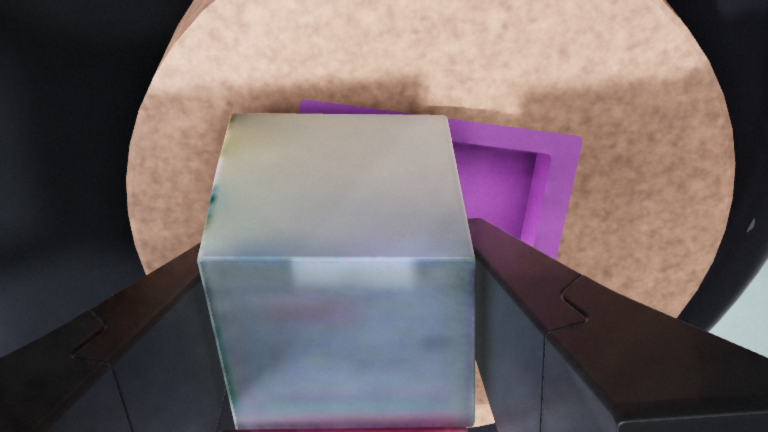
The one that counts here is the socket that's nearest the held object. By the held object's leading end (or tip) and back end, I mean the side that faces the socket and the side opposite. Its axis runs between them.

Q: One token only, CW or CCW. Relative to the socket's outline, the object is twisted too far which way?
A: CCW

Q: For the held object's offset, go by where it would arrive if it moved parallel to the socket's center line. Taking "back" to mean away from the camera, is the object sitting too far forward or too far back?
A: too far forward

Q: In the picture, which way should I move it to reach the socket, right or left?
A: right

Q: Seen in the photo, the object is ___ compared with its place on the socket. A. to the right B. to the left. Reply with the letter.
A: B
